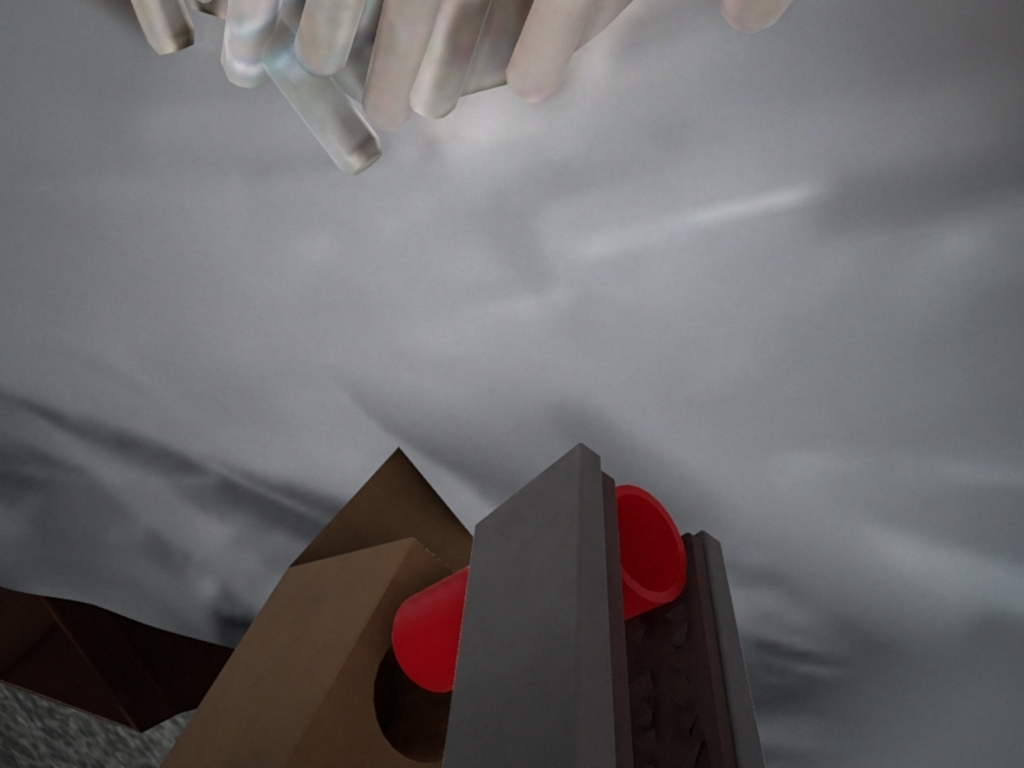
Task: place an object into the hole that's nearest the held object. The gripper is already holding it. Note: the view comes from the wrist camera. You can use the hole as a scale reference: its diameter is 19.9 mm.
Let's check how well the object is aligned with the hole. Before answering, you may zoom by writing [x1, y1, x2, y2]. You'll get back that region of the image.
[230, 238, 760, 768]
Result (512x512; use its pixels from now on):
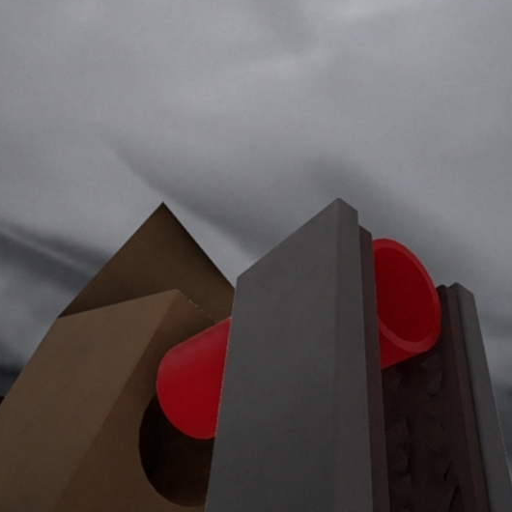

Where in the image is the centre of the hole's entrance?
(193, 440)

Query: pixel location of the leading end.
(192, 391)

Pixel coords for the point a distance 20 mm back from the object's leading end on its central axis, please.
(277, 351)

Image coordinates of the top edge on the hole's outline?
(191, 375)

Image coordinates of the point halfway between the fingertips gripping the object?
(355, 290)

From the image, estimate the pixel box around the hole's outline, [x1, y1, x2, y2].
[138, 375, 245, 506]

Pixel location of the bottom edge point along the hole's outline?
(196, 507)

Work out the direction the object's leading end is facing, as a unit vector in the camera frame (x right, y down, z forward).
[-0.65, 0.44, 0.62]

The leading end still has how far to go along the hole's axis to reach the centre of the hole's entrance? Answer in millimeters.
4.6 mm

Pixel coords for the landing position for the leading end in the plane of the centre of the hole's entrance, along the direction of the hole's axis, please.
(176, 393)

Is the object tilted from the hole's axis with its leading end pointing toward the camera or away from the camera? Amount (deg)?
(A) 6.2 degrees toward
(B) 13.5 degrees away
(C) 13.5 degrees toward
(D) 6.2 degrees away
A

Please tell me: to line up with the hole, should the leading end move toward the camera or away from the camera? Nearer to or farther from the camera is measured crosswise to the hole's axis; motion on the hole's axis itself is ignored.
away

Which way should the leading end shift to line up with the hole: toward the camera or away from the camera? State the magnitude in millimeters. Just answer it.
away, 2.8 mm
